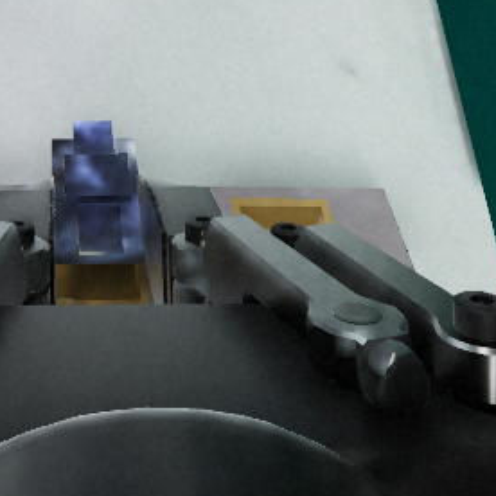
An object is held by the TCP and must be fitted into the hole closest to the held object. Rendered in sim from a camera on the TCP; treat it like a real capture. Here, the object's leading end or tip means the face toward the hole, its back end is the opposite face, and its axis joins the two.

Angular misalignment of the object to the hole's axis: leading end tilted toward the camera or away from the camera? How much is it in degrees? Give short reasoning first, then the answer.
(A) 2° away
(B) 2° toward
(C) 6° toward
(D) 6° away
Leading end at [95, 211]
10 mm back along its center line: [96, 182]
If it were straight, that would be at [96, 178]
The difference has a component of 3.6 px toward the camera
At about 3.44 px/mm, that's 3.6 / 3.44 = 1.0 mm
Its back end leans asin(1.0 / 10) = 6° that way, so its leading end points away from the camera
Answer: D
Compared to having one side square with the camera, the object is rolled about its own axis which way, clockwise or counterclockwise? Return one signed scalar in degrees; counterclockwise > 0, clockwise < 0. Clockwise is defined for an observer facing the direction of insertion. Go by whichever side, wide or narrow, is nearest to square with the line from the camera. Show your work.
Across its leading end, its midline runs from [52, 212] to [137, 211]
Square to the camera, that would run from [52, 208] to [137, 214]
So it's rolled about 6° counterclockwise
Answer: 6
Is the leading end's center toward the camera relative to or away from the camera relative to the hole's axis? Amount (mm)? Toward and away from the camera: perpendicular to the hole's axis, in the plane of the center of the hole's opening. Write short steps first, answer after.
Leading end at [95, 211], hole at [93, 249]
Gap along the axis ≈ 14.4 mm
Pushed straight in, it lands at [93, 257]
Its miss has a component of 8.3 px toward the camera
Scale that way ≈ 3.54 px/mm
Offset = 8.3 / 3.54 = 2.3 mm
Answer: 2.3 mm toward
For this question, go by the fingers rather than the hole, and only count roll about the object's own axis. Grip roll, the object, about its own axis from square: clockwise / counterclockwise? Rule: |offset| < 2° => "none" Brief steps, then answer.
Across its leading end, its midline runs from [52, 212] to [137, 211]
Square in the fingers, that would run from [52, 211] to [137, 211]
So it's rolled about 1° counterclockwise
Answer: none
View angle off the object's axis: 37°
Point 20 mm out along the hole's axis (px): [95, 185]
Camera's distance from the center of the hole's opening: 24.9 cm
